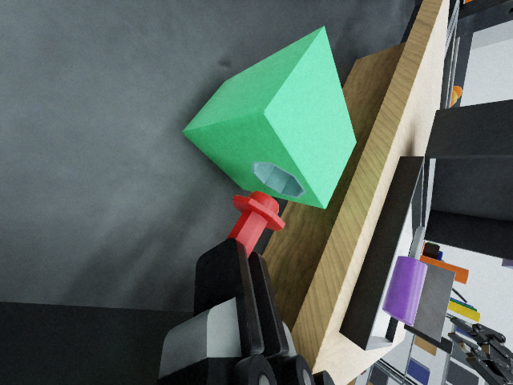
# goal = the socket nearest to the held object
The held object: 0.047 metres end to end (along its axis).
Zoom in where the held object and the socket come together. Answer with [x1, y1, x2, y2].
[200, 120, 330, 250]
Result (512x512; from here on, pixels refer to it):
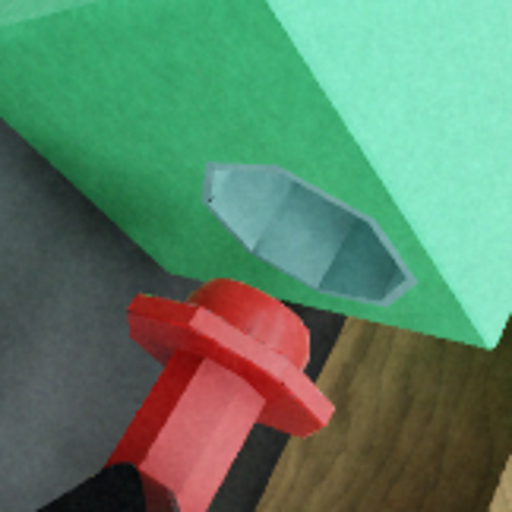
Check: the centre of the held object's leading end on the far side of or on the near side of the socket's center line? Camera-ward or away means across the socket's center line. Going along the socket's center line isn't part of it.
Near side
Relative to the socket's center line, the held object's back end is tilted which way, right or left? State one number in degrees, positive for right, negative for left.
0
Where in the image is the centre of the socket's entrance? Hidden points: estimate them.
x=301, y=238
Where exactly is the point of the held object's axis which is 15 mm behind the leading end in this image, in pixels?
x=201, y=407
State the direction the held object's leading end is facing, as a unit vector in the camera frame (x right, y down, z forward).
[0.49, -0.80, 0.34]
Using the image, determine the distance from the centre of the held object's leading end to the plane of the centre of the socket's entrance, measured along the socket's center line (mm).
13.5 mm
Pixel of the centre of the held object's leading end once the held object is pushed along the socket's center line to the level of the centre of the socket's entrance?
x=304, y=231
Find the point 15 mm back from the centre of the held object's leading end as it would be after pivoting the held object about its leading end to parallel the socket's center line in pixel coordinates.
x=201, y=408
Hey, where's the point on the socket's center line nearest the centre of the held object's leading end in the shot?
x=255, y=316
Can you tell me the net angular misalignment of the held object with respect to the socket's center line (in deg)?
3°
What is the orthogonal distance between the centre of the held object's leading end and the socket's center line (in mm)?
2.8 mm
